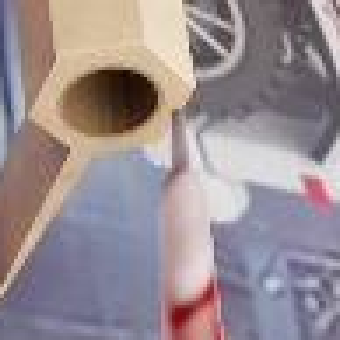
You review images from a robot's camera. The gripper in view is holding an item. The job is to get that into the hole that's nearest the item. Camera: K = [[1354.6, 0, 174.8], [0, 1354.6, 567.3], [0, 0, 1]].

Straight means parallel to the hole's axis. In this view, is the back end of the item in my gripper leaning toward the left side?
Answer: Yes
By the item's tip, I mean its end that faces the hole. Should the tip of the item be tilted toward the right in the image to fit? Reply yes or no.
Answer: no
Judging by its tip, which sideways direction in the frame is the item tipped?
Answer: Right
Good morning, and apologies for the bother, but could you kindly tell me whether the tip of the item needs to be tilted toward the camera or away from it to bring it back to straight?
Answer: Toward
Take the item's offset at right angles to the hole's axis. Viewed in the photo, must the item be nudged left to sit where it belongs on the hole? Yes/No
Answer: Yes
